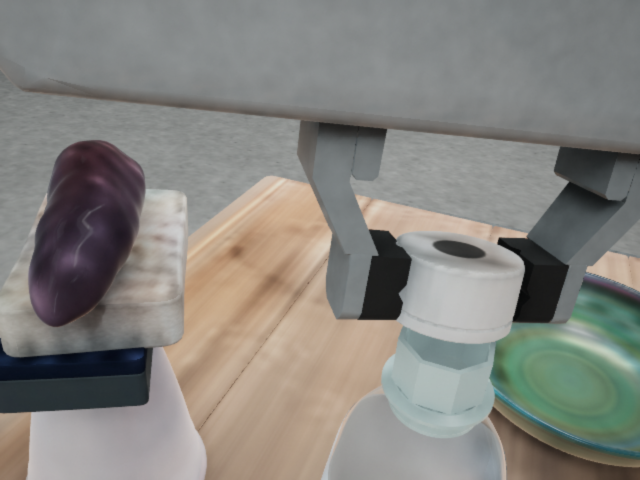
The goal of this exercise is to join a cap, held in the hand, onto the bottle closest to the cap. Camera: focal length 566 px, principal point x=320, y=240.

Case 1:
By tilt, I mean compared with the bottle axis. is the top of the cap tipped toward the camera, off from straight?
no

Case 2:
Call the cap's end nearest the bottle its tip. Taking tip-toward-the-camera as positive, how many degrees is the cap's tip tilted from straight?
12.0 degrees

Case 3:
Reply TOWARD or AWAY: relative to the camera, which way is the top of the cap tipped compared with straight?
AWAY

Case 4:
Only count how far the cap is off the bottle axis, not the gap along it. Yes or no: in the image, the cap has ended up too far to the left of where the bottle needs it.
Yes

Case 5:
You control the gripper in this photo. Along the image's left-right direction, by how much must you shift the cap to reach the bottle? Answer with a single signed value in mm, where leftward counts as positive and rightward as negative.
-1.9 mm

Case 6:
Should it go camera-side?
No.

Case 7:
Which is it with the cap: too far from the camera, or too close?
Too close to the camera, 2.6 mm.

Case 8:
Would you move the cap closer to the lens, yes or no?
No
